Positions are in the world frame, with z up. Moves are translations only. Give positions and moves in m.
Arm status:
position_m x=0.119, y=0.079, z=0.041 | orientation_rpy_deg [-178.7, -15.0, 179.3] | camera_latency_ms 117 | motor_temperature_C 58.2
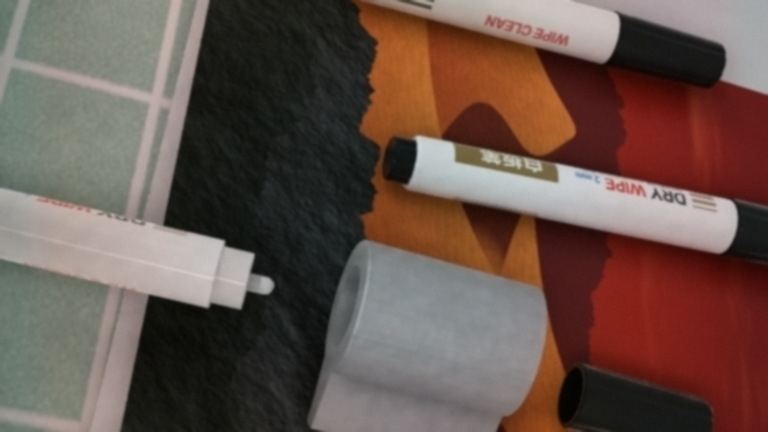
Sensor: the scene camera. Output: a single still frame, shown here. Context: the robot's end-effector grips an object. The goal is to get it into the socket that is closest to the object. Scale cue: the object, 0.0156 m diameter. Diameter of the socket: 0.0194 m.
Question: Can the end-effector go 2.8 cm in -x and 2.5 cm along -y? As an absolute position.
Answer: x=0.091, y=0.054, z=0.041
